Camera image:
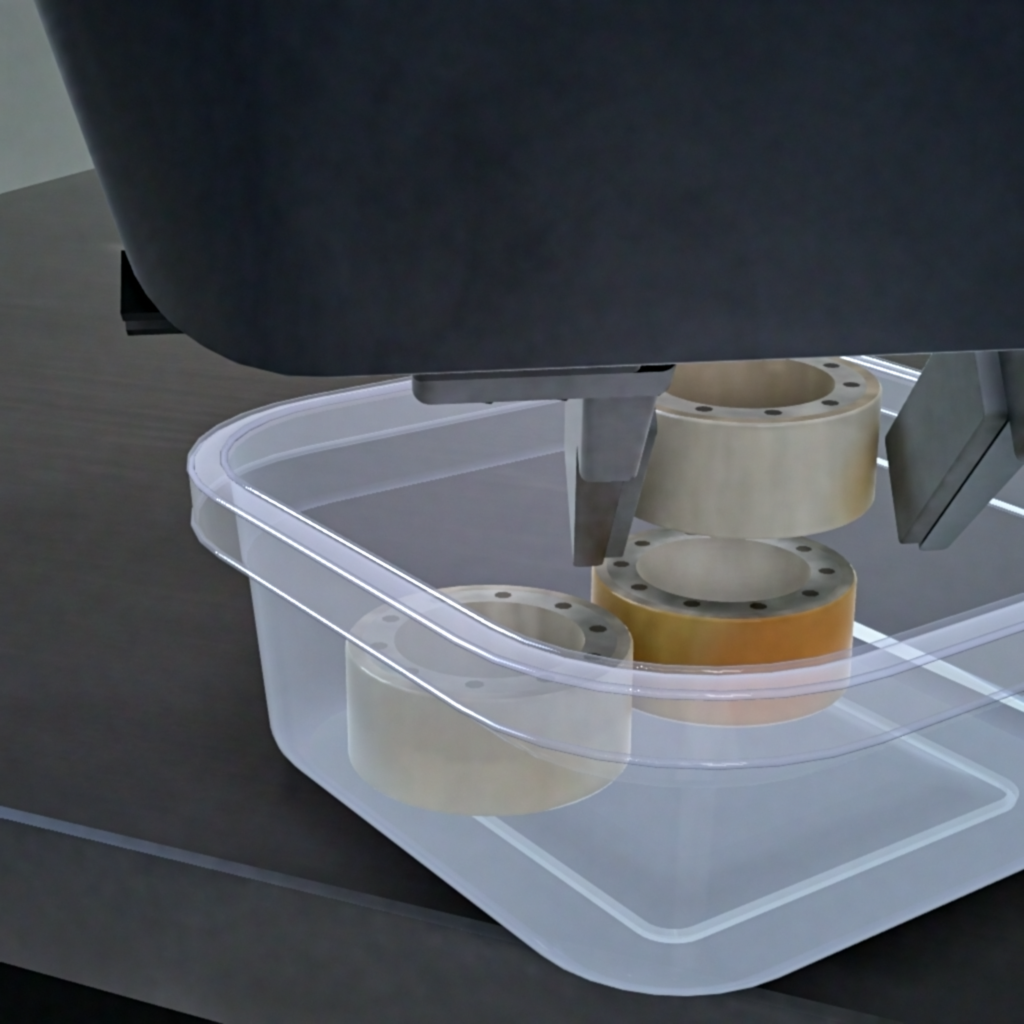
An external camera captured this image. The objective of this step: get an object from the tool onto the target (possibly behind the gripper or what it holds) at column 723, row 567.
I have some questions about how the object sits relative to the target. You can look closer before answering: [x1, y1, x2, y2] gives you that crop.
[450, 240, 1000, 790]
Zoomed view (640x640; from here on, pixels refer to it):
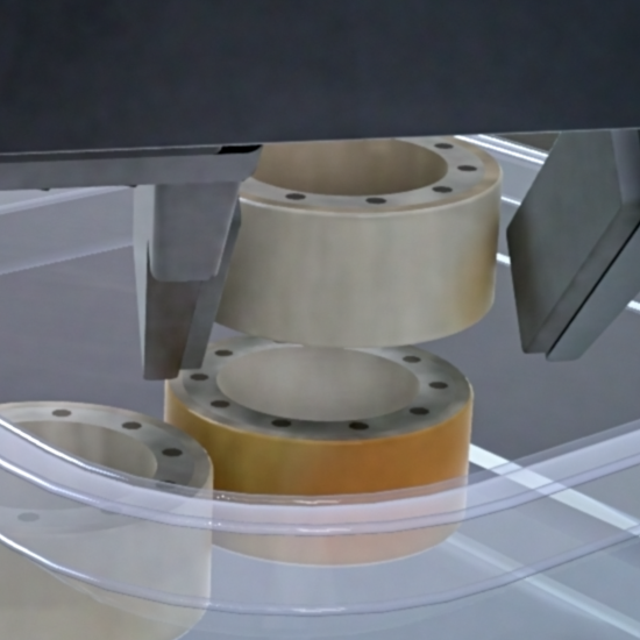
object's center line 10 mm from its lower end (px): [339, 219]
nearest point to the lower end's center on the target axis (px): [322, 290]
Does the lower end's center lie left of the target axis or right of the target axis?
right
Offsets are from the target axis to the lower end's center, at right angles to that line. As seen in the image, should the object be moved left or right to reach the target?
Left
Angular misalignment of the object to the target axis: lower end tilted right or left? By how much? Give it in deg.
0 degrees
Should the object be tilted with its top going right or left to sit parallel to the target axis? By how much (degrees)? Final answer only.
0 degrees
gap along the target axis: 12.8 mm
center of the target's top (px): [318, 381]
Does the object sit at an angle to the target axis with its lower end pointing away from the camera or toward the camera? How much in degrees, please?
away, 1 degree
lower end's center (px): [336, 291]
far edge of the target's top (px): [320, 328]
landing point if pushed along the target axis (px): [332, 382]
